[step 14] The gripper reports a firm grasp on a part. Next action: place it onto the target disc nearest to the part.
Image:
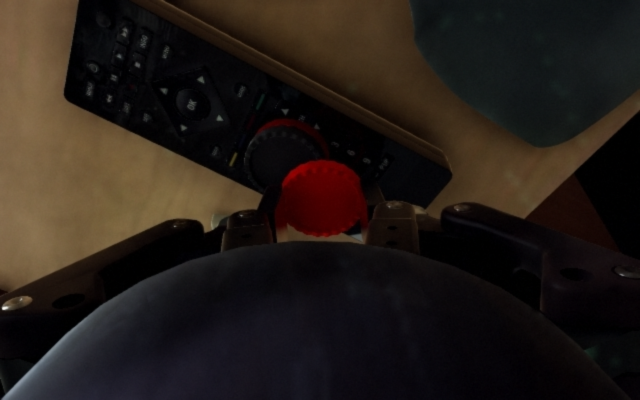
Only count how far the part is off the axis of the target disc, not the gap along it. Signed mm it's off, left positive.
-17 mm
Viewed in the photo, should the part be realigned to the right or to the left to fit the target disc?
Left
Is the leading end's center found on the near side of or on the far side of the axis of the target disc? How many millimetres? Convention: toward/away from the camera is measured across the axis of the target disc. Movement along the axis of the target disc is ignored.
Far side, 2 mm
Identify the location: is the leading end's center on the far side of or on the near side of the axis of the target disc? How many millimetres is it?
Far side, 2 mm
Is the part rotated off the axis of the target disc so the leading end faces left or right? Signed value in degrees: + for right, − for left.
-8
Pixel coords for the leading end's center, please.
x=322, y=195
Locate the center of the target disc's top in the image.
x=283, y=168
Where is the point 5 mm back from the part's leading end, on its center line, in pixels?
x=322, y=202
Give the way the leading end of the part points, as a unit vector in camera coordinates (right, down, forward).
[-0.02, -0.59, 0.81]
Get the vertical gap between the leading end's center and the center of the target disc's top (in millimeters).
8 mm
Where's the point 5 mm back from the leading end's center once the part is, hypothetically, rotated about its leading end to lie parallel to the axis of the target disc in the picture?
x=320, y=202
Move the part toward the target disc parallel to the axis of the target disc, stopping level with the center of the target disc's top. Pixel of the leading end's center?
x=324, y=183
